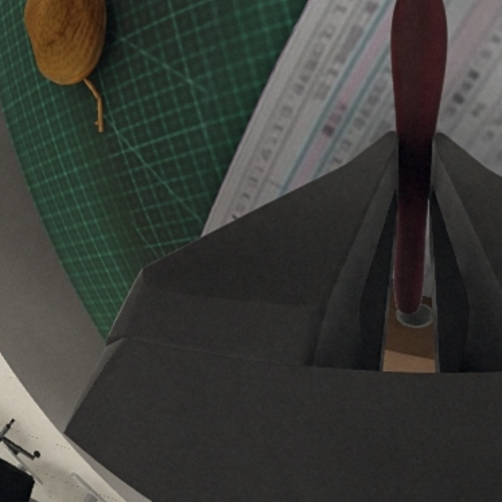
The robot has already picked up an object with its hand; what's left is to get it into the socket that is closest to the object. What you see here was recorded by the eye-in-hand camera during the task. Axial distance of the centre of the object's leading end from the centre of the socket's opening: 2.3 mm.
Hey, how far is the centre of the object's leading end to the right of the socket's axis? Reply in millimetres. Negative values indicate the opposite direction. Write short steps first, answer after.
Leading end at (407, 310), socket at (415, 314)
Gap along the axis ≈ 2.3 mm
Pushed straight in, it lands at (407, 314)
Its miss has a component of 7.9 px to the left
Scale that way ≈ 3.07 px/mm
Offset = 7.9 / 3.07 = 2.6 mm
=> -2.6

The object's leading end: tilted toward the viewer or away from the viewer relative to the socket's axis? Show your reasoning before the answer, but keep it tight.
Leading end at (407, 310)
50 mm back along its center line: (413, 181)
If it were straight, that would be at (412, 185)
The difference has a component of 4.9 px away from the viewer
At about 2.44 px/mm, that's 4.9 / 2.44 = 2.0 mm
Its back end leans asin(2.0 / 50) = 2° that way, so its leading end points toward the viewer
=> Toward

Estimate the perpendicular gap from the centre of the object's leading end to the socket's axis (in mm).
2.6
